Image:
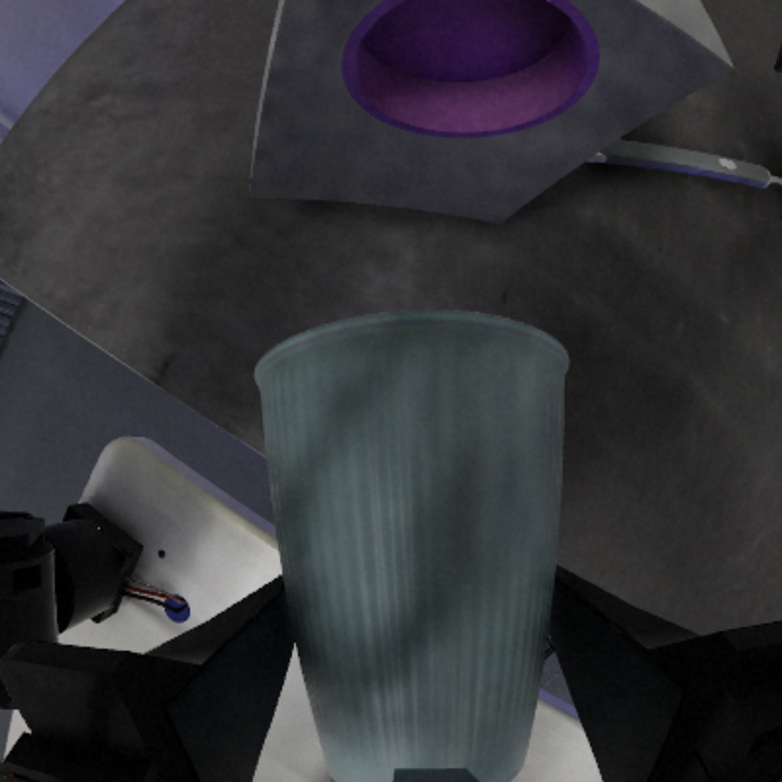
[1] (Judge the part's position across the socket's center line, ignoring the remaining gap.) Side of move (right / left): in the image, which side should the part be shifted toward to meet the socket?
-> Right
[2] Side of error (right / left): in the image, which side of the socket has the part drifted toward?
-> Left
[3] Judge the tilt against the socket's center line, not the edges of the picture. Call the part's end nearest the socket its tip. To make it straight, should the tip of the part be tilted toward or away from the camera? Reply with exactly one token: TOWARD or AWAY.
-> TOWARD
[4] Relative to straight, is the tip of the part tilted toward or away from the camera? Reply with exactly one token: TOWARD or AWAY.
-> AWAY
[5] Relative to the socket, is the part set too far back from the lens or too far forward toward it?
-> Too far forward toward the lens, 12.7 mm.
